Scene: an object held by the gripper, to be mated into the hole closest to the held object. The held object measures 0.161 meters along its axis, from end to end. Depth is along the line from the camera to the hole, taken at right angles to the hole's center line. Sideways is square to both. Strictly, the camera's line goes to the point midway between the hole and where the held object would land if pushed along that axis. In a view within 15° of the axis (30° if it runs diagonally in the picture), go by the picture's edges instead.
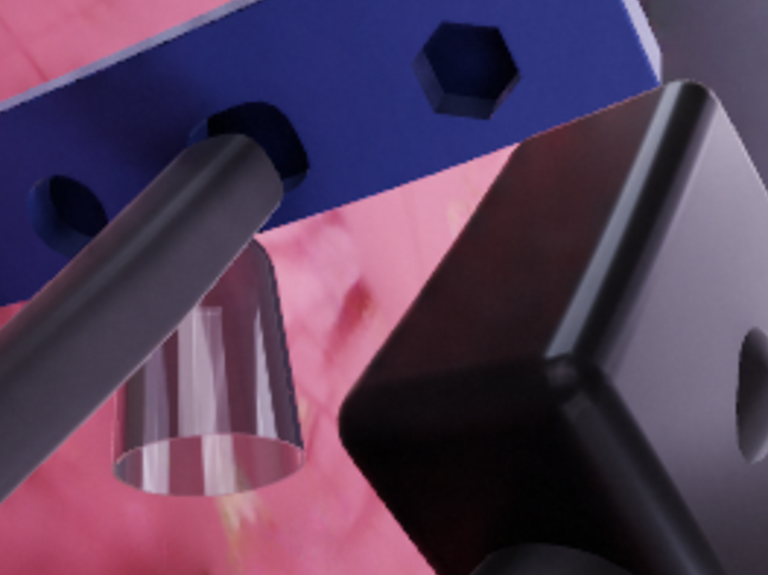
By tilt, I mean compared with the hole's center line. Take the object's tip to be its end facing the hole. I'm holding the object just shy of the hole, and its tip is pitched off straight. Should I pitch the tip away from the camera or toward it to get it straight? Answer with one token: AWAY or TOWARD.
AWAY

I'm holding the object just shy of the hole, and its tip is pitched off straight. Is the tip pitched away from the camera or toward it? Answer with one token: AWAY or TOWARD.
TOWARD

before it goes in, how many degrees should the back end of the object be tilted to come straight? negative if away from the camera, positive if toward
+9°

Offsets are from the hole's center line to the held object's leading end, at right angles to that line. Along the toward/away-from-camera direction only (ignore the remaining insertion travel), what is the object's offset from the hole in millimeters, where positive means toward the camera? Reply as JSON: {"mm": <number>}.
{"mm": -4.6}
